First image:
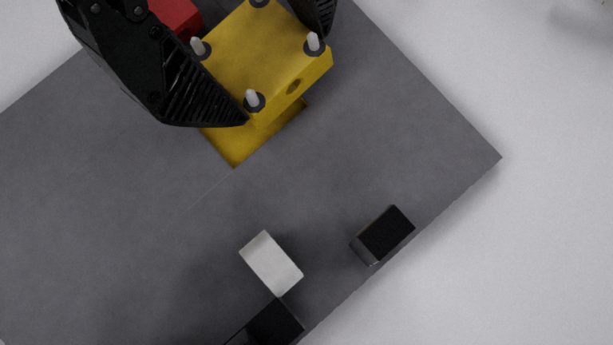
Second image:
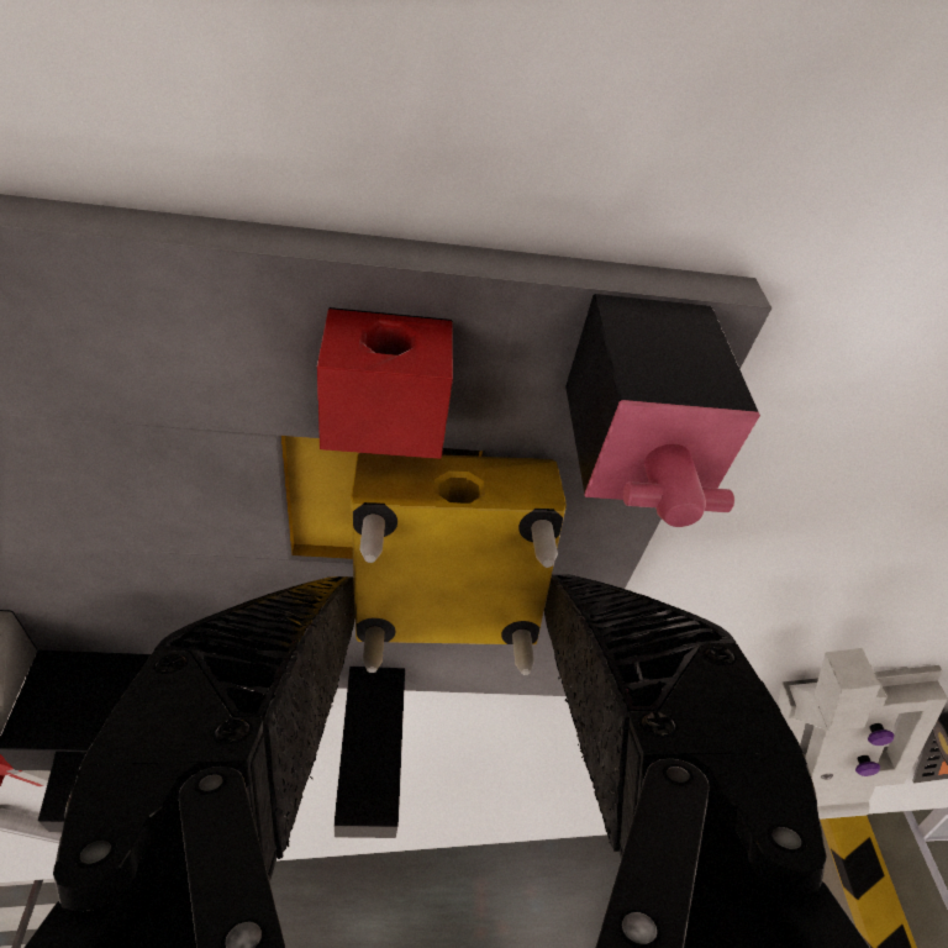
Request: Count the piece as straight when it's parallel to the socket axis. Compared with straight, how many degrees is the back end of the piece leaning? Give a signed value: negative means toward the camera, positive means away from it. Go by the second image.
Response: -9°
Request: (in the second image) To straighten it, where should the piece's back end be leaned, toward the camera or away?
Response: It should be leaned away from the camera.
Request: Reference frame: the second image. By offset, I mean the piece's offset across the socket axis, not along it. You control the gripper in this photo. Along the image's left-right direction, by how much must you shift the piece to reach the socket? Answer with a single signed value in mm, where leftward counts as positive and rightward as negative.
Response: +18.5 mm
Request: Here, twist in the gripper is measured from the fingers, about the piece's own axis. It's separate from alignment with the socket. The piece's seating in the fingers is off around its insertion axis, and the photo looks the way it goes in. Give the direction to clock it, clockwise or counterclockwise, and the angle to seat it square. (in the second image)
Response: counterclockwise, 4°
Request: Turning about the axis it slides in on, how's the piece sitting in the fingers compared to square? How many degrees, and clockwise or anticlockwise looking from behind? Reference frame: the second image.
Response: 4 degrees clockwise
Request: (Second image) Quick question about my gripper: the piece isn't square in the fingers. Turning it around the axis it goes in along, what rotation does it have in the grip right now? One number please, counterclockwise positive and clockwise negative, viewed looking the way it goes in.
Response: -4°
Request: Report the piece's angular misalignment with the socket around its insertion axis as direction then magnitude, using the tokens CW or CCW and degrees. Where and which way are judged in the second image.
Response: CCW 3
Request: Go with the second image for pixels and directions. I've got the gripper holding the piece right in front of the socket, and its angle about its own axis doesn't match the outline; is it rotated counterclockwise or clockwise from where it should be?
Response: It's rotated 3° counterclockwise from where it should be.
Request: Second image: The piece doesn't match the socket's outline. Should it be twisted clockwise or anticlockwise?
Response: clockwise
